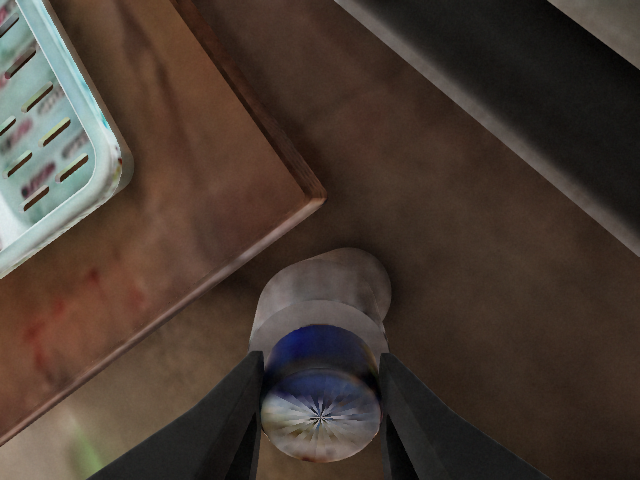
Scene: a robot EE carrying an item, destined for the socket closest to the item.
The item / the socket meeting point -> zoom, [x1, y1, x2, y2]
[120, 130, 470, 480]
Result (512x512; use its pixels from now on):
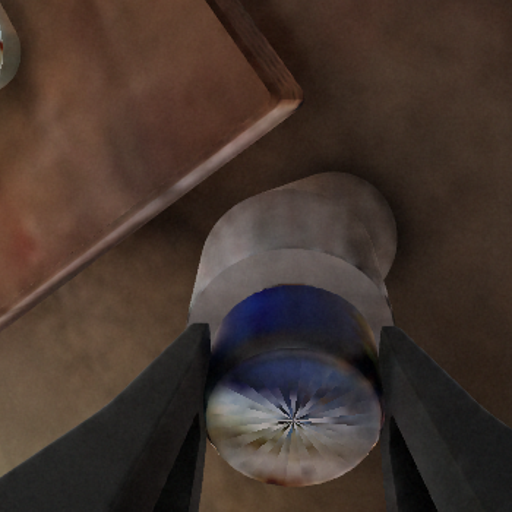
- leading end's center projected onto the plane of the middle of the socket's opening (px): (291, 275)
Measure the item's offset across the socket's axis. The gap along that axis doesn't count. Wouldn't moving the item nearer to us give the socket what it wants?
No
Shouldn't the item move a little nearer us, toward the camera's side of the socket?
No
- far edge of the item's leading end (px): (296, 421)
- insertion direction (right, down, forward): [-0.02, -0.34, 0.94]
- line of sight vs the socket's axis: 35°
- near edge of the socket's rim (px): (288, 282)
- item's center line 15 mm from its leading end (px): (294, 415)
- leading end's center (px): (294, 356)
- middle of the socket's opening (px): (290, 341)
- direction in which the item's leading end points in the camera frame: [0.00, -0.36, 0.93]
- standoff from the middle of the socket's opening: 29 mm
